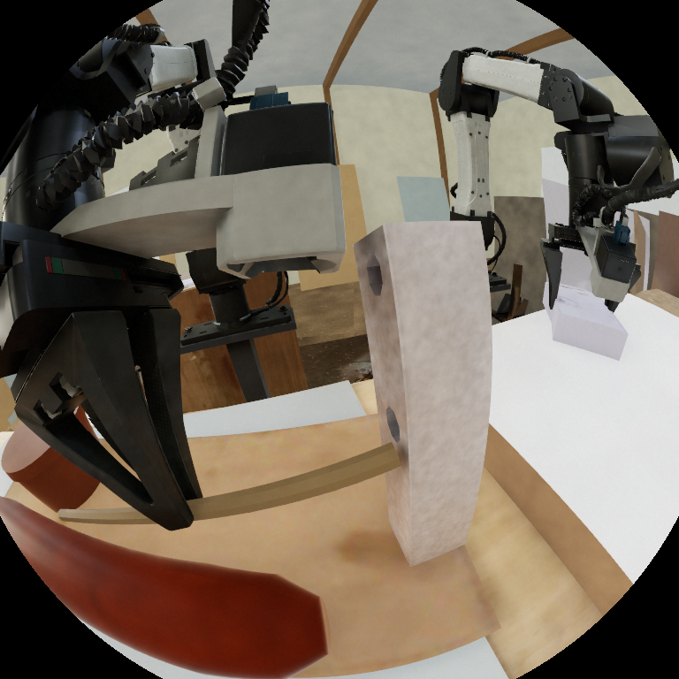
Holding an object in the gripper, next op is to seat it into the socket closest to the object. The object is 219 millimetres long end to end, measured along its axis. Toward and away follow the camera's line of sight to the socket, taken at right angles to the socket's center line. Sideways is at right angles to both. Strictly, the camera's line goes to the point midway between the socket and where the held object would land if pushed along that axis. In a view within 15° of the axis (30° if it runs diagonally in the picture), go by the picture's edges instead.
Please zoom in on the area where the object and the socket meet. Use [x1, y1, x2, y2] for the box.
[300, 350, 480, 530]
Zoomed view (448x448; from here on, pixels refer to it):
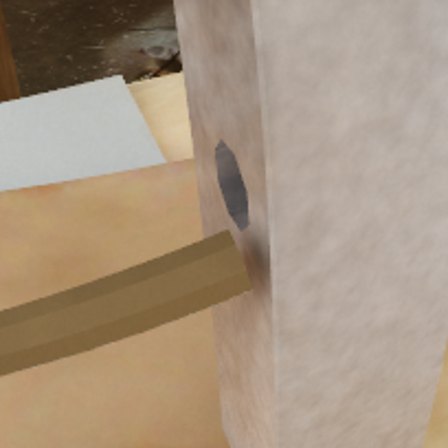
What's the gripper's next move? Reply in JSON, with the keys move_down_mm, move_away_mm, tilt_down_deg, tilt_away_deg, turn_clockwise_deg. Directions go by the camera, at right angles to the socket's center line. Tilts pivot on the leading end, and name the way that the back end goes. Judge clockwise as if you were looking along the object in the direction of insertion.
{"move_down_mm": -9.9, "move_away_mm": 1.5, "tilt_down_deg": -6, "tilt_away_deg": -11, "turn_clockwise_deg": 0}
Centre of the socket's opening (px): (231, 185)
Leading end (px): (240, 260)
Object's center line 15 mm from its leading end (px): (131, 302)
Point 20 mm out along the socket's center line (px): (84, 223)
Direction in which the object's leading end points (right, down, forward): [0.93, -0.37, 0.01]
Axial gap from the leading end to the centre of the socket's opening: 1.9 mm
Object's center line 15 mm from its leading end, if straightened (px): (127, 291)
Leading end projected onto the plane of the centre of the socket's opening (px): (254, 255)
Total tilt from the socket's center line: 13°
